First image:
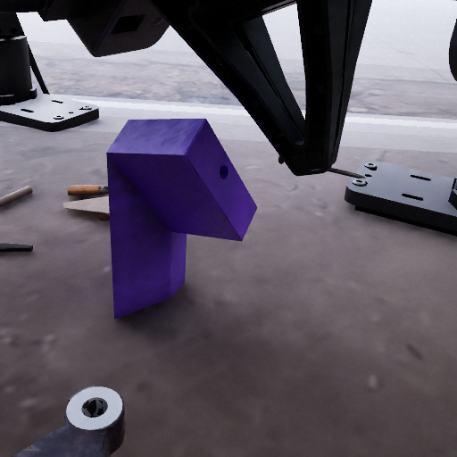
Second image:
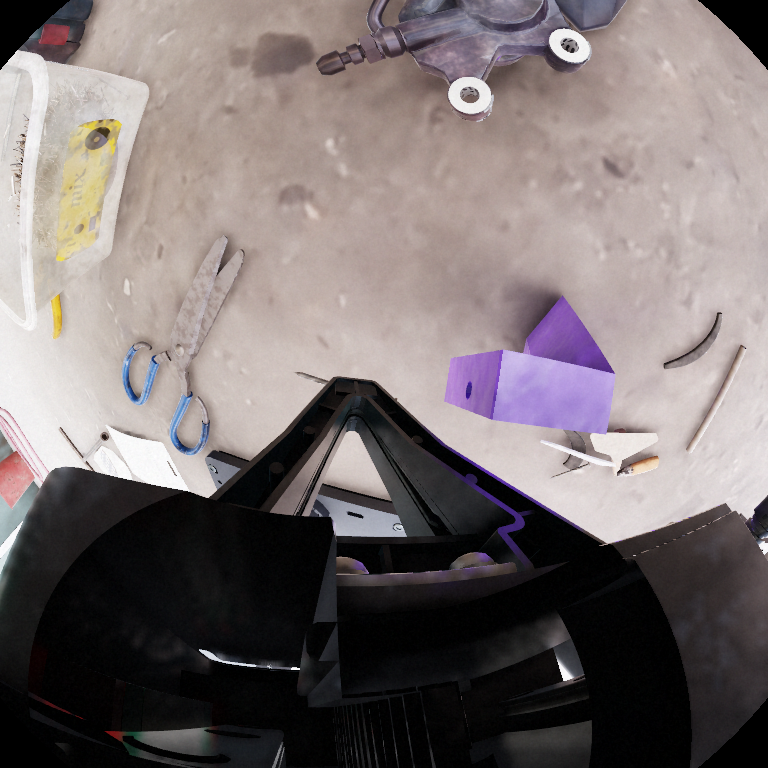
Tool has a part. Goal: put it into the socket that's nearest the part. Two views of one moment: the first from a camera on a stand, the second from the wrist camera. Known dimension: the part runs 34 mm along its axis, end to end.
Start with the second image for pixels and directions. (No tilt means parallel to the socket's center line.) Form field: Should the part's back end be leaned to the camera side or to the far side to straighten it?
The back end should be leaned 4.5° to the camera side.
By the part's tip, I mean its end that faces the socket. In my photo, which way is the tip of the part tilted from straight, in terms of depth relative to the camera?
Toward the camera
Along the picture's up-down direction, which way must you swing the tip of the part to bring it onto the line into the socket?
Upward
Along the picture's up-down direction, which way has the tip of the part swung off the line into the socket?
Downward
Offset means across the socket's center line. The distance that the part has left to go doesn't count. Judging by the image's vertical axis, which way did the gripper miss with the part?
Down
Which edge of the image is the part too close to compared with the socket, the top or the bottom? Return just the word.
bottom
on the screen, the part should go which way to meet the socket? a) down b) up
b
